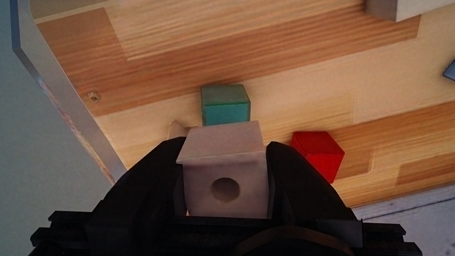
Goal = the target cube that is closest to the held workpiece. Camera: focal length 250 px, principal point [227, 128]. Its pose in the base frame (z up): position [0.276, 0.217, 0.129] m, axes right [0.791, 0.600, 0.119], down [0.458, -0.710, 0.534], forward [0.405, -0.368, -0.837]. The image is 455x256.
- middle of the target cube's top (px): [226, 125]
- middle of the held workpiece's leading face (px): [228, 152]
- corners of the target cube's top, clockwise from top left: [201, 105], [251, 102], [249, 143], [204, 146]
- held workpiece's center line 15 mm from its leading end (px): [227, 170]
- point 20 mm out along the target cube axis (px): [231, 145]
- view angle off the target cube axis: 33°
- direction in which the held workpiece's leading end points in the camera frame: [0.04, -0.40, 0.92]
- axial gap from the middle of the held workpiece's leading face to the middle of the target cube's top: 38 mm
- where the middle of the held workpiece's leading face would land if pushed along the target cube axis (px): [220, 112]
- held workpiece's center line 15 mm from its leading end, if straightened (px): [232, 175]
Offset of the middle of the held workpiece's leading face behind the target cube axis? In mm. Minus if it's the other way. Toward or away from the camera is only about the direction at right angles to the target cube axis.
-10
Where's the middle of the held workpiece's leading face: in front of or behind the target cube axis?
in front
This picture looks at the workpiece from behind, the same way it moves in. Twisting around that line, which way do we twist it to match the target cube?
Clockwise.
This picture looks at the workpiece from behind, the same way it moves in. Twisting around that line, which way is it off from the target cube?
Counterclockwise.
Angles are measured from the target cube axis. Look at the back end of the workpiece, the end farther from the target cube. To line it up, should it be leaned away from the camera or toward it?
Away
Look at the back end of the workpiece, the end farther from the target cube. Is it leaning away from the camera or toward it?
Toward it
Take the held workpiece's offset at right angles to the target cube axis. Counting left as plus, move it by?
-2 mm
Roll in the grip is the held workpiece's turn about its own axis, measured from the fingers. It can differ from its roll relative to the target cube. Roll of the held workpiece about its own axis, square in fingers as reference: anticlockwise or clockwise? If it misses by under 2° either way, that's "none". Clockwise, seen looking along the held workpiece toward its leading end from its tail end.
anticlockwise
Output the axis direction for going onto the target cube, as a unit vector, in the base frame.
[0.00, 0.00, -1.00]
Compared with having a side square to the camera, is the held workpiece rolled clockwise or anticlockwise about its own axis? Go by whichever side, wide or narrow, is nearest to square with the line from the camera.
anticlockwise
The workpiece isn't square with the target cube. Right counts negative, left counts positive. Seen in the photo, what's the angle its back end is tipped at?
7°
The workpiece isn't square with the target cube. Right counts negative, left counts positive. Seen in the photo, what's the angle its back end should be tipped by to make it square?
-7°
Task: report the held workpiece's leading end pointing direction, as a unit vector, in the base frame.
[0.22, -0.04, -0.98]
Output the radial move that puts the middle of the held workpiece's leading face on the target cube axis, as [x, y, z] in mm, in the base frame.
[8.7, -5.2, 0.0]
